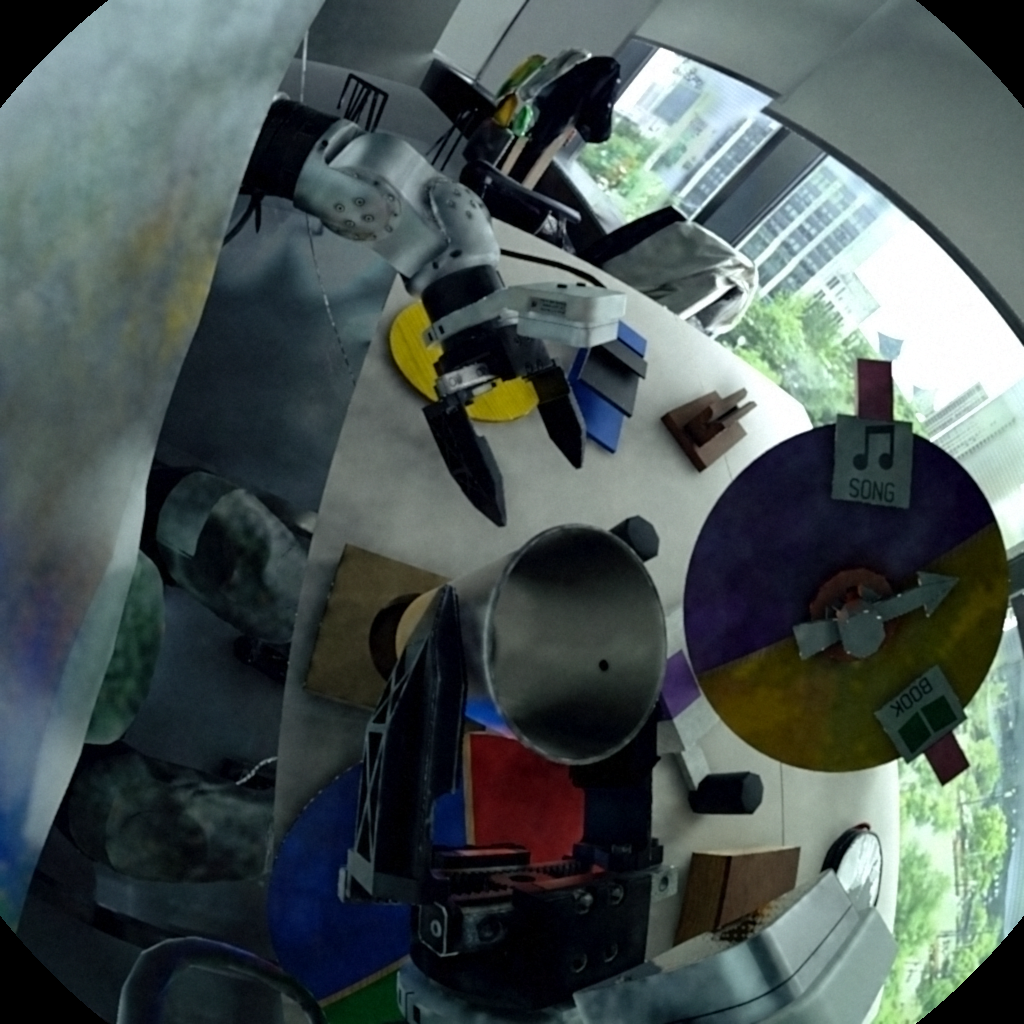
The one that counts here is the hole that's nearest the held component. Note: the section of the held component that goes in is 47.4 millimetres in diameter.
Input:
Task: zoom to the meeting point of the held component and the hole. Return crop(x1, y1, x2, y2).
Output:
crop(320, 450, 690, 820)
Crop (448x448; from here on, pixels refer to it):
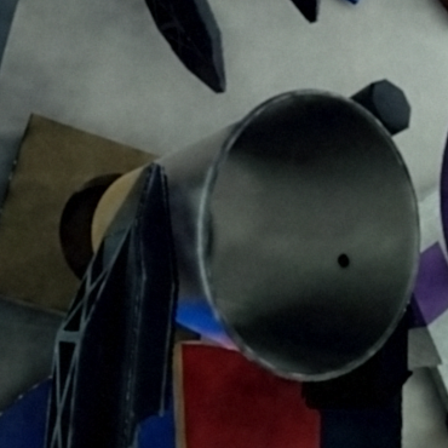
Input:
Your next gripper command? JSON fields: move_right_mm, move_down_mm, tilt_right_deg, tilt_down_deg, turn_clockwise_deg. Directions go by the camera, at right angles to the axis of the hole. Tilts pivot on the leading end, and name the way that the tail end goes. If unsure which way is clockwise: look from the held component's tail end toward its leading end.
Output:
{"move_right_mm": -0.1, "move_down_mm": -7.0, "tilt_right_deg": -7, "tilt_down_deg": -10, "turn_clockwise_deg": 0}
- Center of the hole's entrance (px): (122, 235)
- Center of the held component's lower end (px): (155, 234)
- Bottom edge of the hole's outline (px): (119, 298)
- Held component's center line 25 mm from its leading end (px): (192, 235)
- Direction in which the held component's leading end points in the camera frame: [-0.55, 0.24, 0.80]
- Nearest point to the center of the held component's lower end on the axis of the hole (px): (155, 214)
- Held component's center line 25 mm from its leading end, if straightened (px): (184, 219)
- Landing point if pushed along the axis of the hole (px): (122, 252)
